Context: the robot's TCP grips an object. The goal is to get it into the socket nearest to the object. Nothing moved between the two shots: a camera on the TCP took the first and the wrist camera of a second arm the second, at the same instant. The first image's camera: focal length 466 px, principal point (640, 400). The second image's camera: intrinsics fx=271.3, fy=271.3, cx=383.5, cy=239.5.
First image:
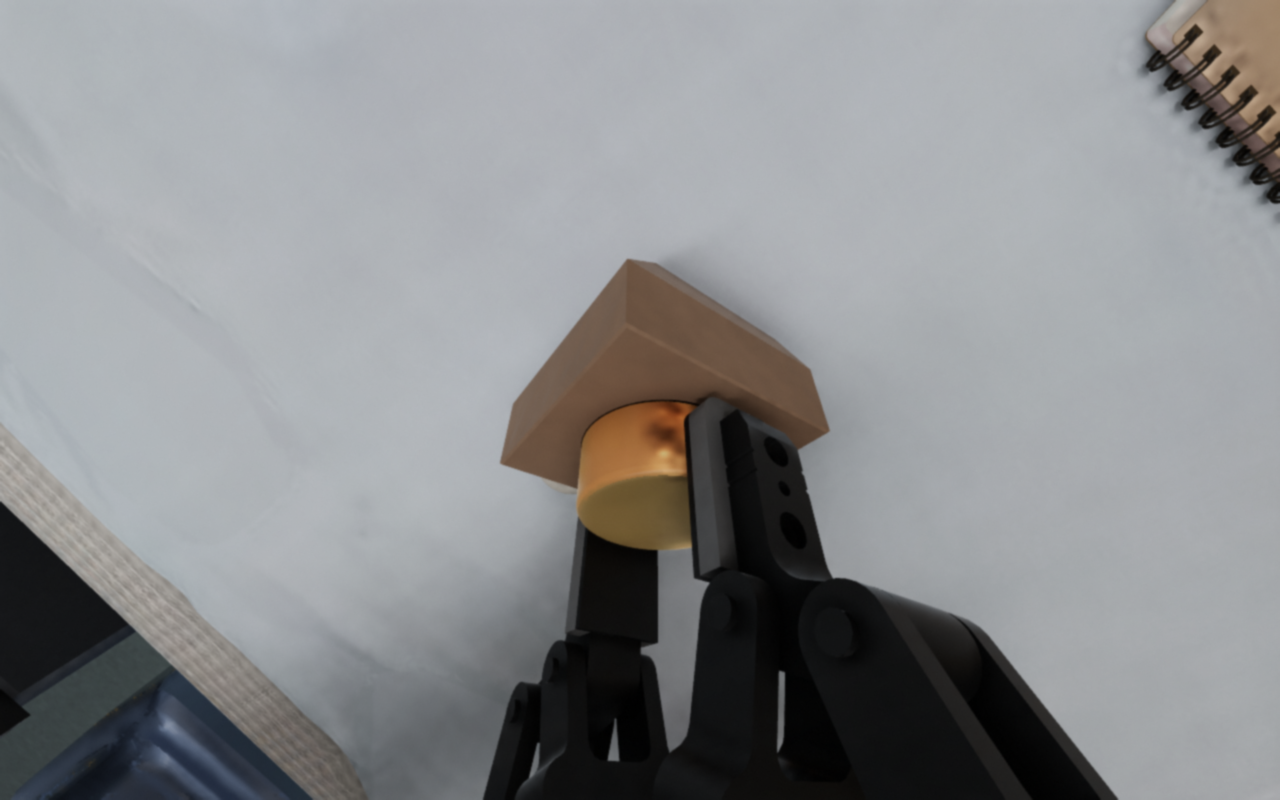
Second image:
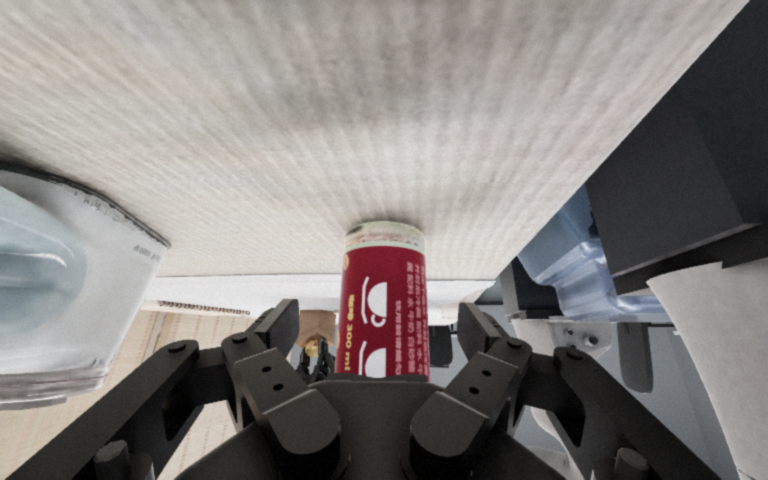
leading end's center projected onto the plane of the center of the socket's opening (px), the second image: (315, 344)
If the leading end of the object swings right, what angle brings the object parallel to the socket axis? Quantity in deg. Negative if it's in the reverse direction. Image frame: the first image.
-0.9
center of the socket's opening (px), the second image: (315, 344)
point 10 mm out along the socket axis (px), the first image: (662, 484)
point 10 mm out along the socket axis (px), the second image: (314, 348)
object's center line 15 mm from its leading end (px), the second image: (314, 350)
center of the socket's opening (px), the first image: (660, 450)
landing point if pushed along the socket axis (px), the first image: (660, 449)
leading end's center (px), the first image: (660, 451)
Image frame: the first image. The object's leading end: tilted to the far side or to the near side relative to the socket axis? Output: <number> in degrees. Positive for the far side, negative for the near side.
0.8
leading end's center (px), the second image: (315, 344)
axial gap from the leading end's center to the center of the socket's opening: 0.05 cm
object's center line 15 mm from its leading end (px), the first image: (661, 503)
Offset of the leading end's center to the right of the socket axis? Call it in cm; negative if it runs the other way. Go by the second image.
-0.01
